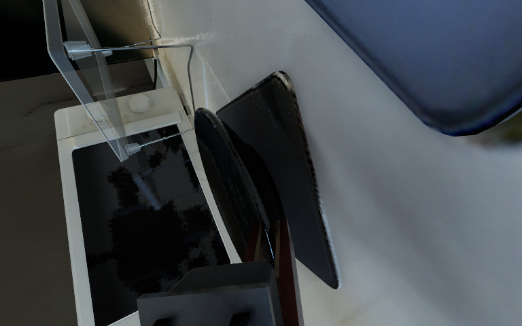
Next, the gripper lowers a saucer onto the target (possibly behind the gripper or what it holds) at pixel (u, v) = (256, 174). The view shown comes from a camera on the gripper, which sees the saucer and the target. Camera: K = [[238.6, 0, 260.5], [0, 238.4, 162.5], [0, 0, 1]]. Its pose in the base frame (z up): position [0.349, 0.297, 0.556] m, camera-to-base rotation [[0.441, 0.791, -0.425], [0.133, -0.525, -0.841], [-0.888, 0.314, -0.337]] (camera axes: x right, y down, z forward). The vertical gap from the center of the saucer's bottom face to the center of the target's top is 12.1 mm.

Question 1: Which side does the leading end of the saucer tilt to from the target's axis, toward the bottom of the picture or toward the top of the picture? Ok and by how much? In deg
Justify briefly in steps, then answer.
Leading end at (258,190)
20 mm back along its center line: (236,199)
If it were straight, that would be at (236,199)
The difference has a component of 0.4 px toward the bottom of the picture
At about 1.24 px/mm, that's 0.4 / 1.24 = 0.3 mm
Its rear end leans asin(0.3 / 20) = 1° that way, so its leading end points toward the top of the picture
So: 1° up

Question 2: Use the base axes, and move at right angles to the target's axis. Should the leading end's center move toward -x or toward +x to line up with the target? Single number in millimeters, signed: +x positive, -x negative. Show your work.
Move toward the bottom of the picture ≈ -14.3 mm, along [0.92, -0.39, 0.00]
Move away from the viewer ≈ 28.1 mm, along [-0.39, -0.92, 0.00]
x: -14.3 × 0.92 + 28.1 × -0.39 = -24.1 mm
So: -24.1

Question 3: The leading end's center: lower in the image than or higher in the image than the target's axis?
lower

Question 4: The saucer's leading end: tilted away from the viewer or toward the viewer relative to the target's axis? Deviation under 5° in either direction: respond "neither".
neither

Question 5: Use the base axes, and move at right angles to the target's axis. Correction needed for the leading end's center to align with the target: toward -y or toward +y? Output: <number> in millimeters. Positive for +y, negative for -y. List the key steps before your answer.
Move toward the bottom of the picture ≈ -14.3 mm, along [0.92, -0.39, 0.00]
Move away from the viewer ≈ 28.1 mm, along [-0.39, -0.92, 0.00]
y: -14.3 × -0.39 + 28.1 × -0.92 = -20.3 mm
So: -20.3

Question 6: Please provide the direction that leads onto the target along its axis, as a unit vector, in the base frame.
[0.00, 0.00, -1.00]

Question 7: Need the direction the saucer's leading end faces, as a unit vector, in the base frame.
[-0.02, 0.00, -1.00]
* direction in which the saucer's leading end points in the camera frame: [0.88, -0.33, 0.34]
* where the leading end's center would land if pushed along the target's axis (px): (270,185)
